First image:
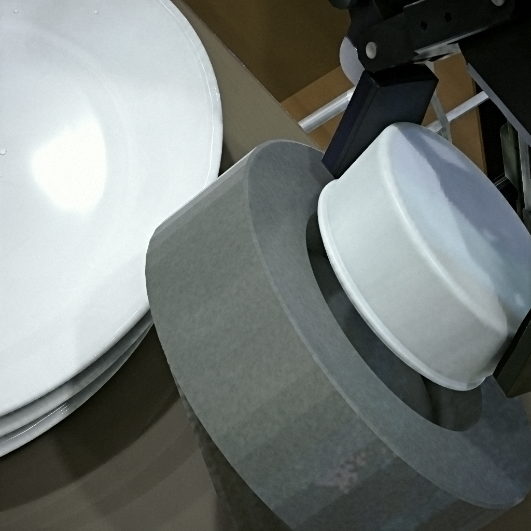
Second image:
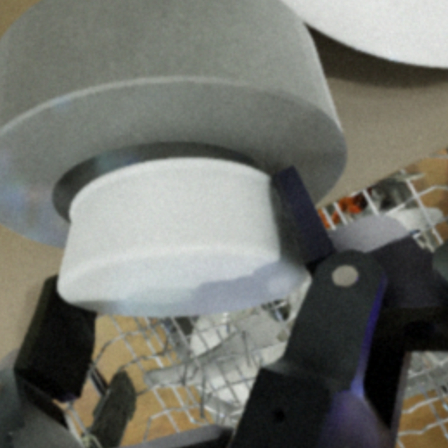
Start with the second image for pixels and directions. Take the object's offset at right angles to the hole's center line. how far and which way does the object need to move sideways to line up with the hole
4.9 mm left
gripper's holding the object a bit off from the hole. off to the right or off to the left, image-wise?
to the right
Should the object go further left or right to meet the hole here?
left
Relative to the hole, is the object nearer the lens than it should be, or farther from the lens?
Nearer
